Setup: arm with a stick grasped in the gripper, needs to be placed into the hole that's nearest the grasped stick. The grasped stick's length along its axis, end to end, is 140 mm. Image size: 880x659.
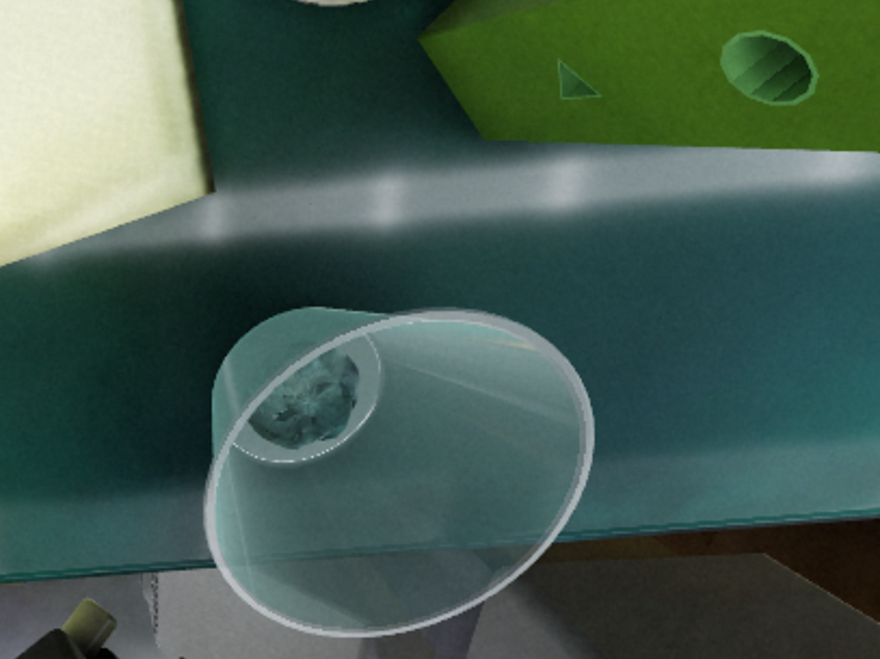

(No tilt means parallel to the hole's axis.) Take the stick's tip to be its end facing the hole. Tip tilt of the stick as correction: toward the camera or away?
As correction, the tip should be tilted 27° toward the camera.
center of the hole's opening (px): (766, 69)
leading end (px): (102, 608)
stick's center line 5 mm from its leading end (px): (87, 629)
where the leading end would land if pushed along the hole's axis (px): (776, 77)
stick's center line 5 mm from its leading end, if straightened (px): (84, 623)
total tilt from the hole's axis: 31 deg
